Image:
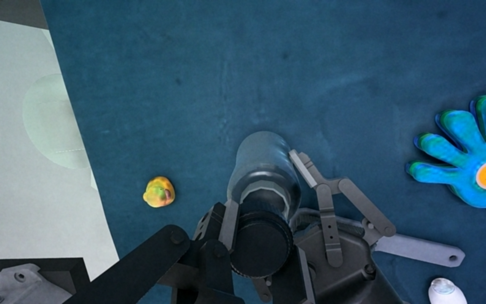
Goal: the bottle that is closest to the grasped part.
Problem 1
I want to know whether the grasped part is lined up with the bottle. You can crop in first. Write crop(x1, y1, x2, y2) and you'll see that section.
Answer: crop(170, 150, 300, 280)
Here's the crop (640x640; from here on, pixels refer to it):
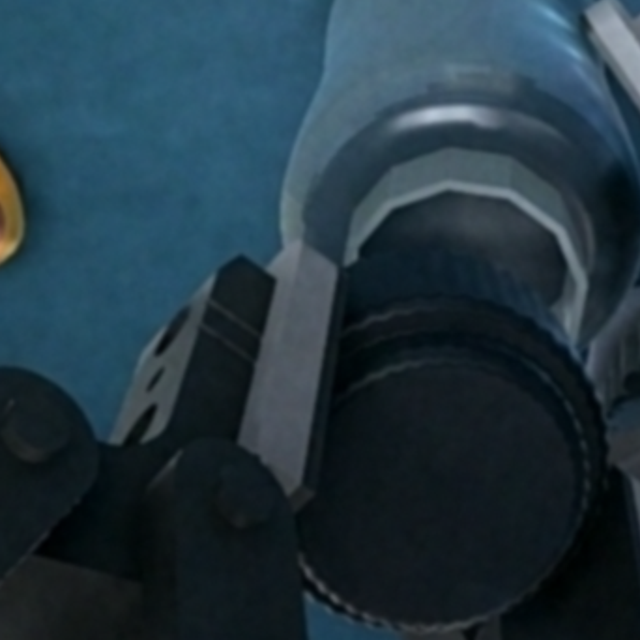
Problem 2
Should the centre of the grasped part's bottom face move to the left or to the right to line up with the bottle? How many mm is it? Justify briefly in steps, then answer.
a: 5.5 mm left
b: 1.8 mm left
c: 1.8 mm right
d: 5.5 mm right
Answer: Leading end at (413, 405), bottle at (460, 294)
Gap along the axis ≈ 28.6 mm
Pushed straight on, it lands at (422, 289)
Its miss has a component of 38.0 px to the left
Scale that way ≈ 6.96 px/mm
Offset = 38.0 / 6.96 = 5.5 mm
Answer: d
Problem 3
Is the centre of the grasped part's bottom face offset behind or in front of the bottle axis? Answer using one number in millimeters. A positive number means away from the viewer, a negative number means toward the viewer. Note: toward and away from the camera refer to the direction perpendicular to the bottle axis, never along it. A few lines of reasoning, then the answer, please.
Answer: Leading end at (413, 405), bottle at (460, 294)
Gap along the axis ≈ 28.6 mm
Pushed straight on, it lands at (422, 289)
Its miss has a component of 1.8 px toward the viewer
Scale that way ≈ 6.19 px/mm
Offset = 1.8 / 6.19 = 0.3 mm
Answer: -0.3
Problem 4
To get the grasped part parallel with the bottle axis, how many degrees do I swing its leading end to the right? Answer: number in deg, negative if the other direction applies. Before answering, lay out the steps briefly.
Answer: Leading end at (413, 405)
20 mm back along its center line: (435, 495)
If it were straight, that would be at (405, 512)
The difference has a component of 29.7 px to the right
At about 9.27 px/mm, that's 29.7 / 9.27 = 3.2 mm
Its rear end leans asin(3.2 / 20) = 9° that way, so its leading end points to the left
Answer: 9
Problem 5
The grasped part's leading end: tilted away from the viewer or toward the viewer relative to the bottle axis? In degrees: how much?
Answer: away, 6°
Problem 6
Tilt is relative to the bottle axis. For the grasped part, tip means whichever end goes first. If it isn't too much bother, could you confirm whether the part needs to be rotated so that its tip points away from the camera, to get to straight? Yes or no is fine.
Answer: No
